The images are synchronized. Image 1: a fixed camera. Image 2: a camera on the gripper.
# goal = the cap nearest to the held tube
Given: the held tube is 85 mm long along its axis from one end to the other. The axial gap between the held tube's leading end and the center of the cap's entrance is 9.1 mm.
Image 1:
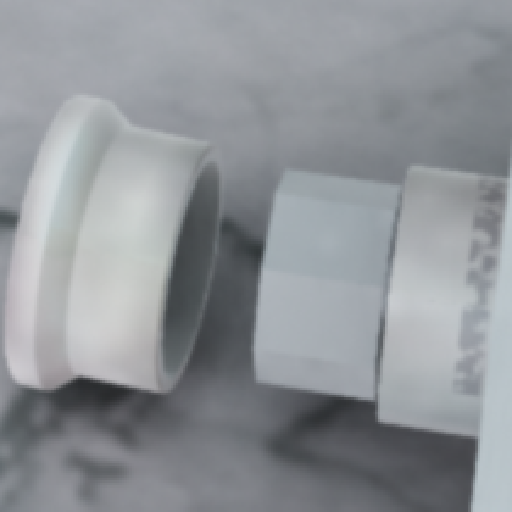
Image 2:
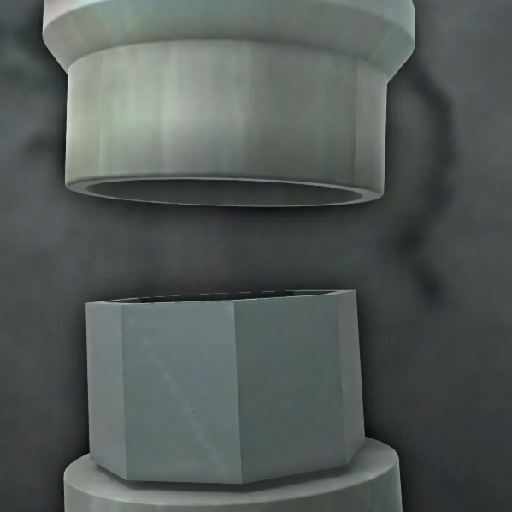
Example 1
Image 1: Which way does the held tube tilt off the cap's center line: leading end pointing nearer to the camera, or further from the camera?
nearer

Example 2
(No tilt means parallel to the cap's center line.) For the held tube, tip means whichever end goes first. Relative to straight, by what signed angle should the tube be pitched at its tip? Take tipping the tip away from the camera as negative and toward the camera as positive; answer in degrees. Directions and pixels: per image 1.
-3°

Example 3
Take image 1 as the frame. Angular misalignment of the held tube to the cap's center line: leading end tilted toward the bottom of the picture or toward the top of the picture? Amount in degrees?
3 degrees down

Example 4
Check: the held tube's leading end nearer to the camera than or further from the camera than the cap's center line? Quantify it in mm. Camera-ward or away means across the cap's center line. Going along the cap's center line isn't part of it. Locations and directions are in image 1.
1.2 mm nearer

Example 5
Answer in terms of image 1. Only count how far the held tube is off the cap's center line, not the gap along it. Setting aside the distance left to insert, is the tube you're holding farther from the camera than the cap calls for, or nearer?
Nearer

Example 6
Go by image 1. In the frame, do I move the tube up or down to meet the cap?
down

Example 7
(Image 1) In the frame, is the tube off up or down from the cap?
up

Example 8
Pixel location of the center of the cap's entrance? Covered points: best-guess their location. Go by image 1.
(192,268)

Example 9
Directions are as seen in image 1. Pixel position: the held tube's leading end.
(270,274)

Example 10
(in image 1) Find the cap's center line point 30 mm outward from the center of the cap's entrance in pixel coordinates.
(453,324)

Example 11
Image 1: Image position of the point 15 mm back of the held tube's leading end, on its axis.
(403,294)

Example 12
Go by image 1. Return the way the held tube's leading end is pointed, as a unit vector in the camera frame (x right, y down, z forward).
[-0.97, -0.12, 0.20]

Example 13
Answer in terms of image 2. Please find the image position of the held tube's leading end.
(222,295)

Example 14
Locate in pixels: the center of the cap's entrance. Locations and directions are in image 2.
(224,194)

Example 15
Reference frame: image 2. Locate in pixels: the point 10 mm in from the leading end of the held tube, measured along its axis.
(228,410)

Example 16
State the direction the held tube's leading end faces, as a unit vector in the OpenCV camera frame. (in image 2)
[-0.05, -0.99, 0.11]

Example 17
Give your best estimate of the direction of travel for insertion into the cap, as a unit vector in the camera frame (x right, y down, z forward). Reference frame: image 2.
[0.03, -0.99, 0.10]

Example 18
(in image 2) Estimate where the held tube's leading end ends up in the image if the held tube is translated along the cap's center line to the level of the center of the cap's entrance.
(225,192)

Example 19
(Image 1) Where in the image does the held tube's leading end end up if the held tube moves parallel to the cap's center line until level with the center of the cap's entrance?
(192,257)
